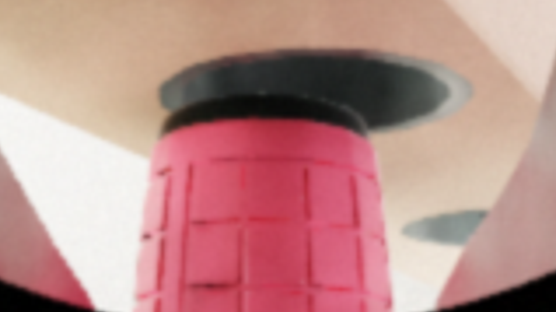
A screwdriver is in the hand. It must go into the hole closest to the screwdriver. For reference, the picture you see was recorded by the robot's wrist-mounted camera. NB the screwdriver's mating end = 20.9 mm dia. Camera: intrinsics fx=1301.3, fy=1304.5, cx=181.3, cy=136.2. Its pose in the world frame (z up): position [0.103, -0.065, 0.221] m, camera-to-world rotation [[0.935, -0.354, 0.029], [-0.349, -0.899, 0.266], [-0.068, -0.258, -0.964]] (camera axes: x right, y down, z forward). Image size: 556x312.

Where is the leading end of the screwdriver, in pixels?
[263, 111]

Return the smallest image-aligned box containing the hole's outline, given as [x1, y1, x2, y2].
[181, 56, 450, 133]

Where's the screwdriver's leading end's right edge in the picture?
[364, 110]

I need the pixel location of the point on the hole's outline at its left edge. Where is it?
[179, 98]

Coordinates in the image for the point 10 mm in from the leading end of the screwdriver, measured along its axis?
[262, 225]

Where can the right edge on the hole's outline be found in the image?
[449, 97]

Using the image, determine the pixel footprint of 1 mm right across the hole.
12.0

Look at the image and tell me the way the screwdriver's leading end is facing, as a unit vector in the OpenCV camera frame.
[0.02, -0.96, 0.28]

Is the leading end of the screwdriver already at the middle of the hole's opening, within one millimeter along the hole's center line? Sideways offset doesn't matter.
Yes

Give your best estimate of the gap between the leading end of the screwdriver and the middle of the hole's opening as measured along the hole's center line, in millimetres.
0.2 mm

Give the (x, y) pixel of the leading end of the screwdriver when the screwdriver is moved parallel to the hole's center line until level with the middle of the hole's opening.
[263, 108]

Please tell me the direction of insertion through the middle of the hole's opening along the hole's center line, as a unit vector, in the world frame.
[0.37, 0.93, 0.00]

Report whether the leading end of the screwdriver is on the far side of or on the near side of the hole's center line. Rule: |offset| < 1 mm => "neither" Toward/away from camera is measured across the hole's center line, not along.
Far side

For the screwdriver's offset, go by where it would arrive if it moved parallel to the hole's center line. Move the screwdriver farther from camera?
No

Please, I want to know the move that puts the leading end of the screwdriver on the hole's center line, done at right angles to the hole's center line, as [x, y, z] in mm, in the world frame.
[3.9, -1.5, 3.0]

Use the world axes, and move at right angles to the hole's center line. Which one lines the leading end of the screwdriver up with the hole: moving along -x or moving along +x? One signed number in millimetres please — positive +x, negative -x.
3.9

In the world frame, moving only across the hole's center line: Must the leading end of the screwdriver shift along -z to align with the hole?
No

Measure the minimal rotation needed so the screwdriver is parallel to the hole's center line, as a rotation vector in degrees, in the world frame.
[1, 0, 0]
